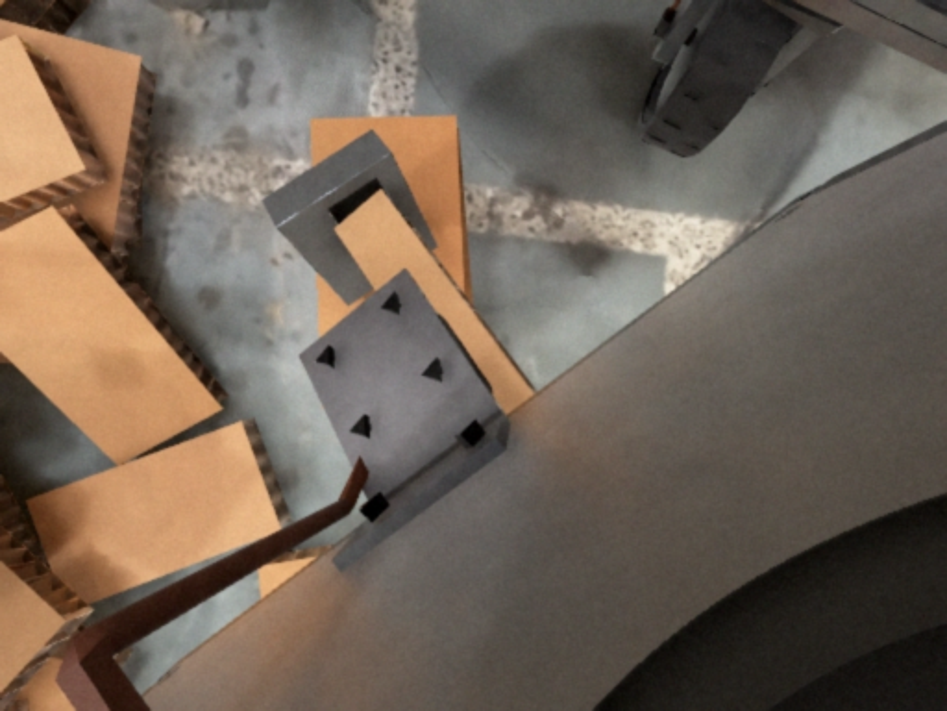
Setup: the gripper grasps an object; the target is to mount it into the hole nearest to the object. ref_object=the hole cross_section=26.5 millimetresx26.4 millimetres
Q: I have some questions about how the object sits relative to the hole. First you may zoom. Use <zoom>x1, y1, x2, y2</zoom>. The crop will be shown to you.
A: <zoom>240, 120, 430, 310</zoom>
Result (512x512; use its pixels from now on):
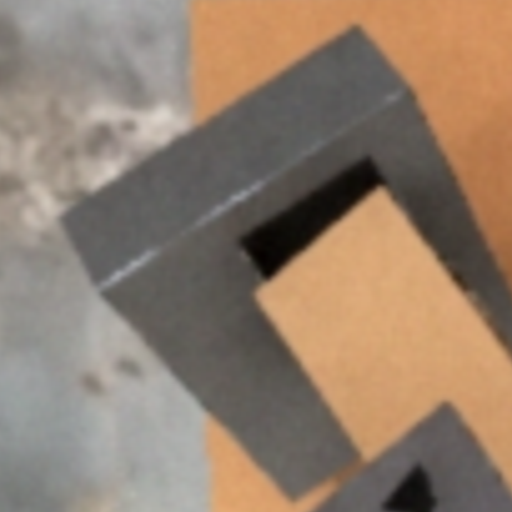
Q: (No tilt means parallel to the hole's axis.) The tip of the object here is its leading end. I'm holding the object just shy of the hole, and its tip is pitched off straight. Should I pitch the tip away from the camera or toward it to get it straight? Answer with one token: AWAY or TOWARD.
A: AWAY
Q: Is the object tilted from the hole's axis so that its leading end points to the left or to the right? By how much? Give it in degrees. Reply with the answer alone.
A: Left, 0.7 degrees
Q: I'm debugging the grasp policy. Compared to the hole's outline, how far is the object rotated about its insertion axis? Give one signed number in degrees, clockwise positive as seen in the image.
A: -9.7°
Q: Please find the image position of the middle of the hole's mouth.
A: (342, 255)
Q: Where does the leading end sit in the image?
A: (357, 276)
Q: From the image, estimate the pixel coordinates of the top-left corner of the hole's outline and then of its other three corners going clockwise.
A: (232, 243), (376, 149), (441, 266), (312, 350)
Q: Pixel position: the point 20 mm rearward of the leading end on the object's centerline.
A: (419, 364)
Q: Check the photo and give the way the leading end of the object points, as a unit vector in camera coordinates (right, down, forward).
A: [-0.55, -0.77, 0.31]
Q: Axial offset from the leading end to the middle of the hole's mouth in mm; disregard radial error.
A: 6 mm
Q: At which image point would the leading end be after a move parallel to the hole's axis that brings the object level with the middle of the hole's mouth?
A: (343, 256)
